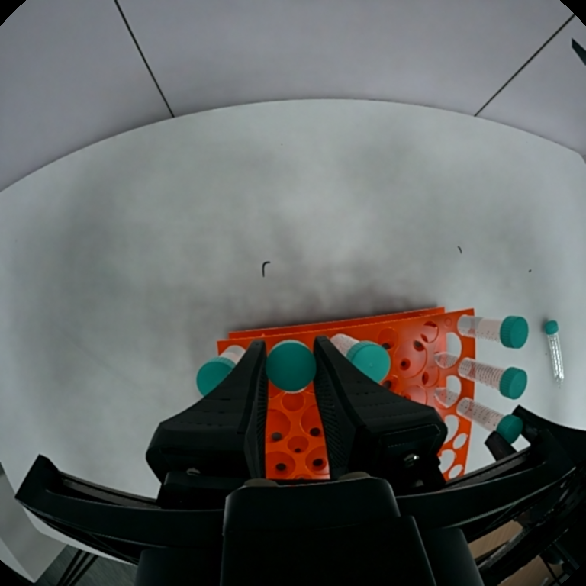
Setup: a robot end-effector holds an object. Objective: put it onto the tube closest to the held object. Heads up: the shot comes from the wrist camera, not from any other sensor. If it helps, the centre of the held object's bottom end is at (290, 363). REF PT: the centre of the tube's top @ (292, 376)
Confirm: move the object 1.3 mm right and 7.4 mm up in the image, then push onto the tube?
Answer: Not yet. That move goes the wrong way. Swing the object's rear end 3.8 deg down in the image, pivoting on its leading end. Shift the object 1.3 mm right and 7.4 mm down in the image. Then push it straight on.
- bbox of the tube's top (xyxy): [274, 359, 310, 393]
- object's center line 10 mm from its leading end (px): (291, 367)
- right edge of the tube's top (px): (310, 376)
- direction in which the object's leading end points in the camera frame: [-0.04, 0.10, 0.99]
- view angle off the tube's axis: 16.1 deg
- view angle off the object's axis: 9.4 deg
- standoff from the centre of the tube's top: 4.6 mm
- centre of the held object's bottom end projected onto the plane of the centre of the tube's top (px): (290, 361)
